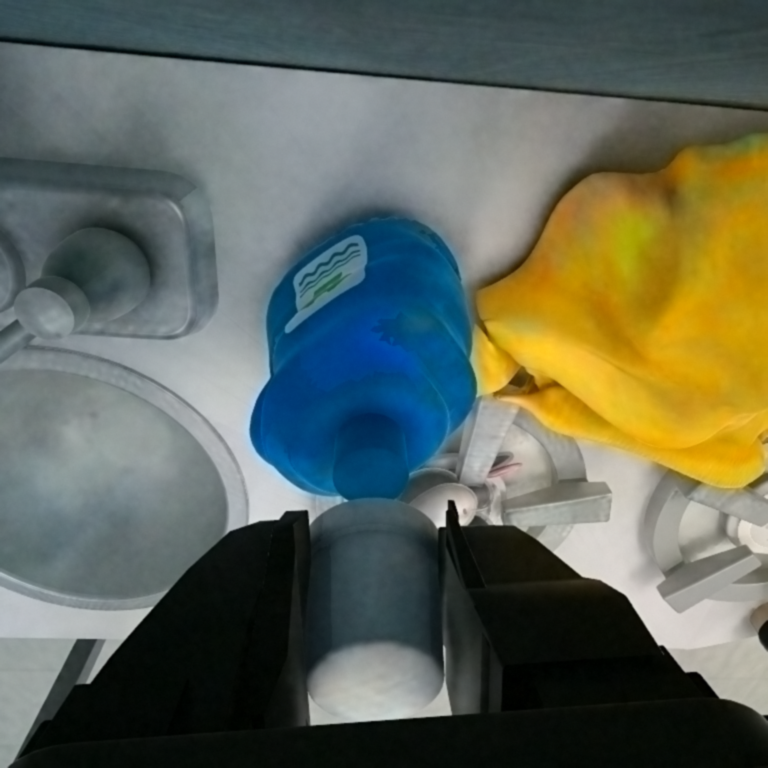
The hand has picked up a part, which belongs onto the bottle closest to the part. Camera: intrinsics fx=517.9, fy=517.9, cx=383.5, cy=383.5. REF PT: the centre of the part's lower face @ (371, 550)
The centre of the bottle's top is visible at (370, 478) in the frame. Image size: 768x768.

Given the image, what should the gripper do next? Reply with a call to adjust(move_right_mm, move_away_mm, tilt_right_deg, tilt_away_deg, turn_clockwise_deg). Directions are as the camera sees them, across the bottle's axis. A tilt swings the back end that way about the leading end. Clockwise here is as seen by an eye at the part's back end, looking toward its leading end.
adjust(0.2, -2.7, 0, 1, 0)
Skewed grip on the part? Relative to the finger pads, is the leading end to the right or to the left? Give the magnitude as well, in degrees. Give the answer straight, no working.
Right, 1°
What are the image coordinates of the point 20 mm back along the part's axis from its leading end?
(374, 658)
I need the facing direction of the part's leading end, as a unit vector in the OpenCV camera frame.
[-0.04, -0.48, 0.88]
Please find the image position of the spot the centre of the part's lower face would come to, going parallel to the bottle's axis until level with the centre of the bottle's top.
(370, 489)
